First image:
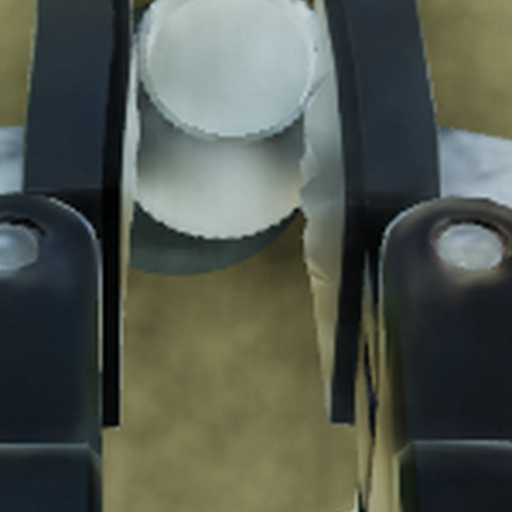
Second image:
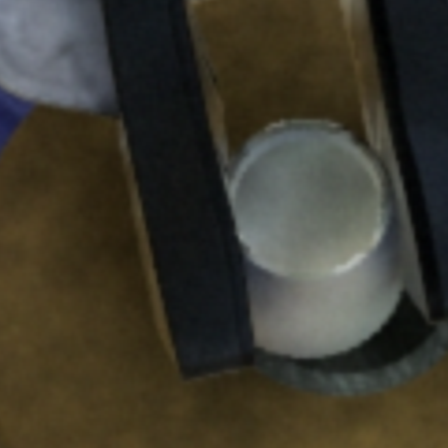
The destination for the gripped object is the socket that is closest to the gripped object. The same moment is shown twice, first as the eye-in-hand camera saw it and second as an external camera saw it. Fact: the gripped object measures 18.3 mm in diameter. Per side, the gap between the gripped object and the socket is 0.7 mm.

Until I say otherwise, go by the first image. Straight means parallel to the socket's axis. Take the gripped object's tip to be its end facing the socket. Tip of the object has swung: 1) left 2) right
1
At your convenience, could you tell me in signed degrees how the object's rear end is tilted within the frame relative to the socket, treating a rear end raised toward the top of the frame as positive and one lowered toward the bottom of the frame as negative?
+12°
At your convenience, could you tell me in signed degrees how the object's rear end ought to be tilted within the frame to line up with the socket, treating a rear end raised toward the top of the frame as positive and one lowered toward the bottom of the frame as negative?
-12°
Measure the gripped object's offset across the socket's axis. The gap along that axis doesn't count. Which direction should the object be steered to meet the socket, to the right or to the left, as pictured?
It should be steered to the left.
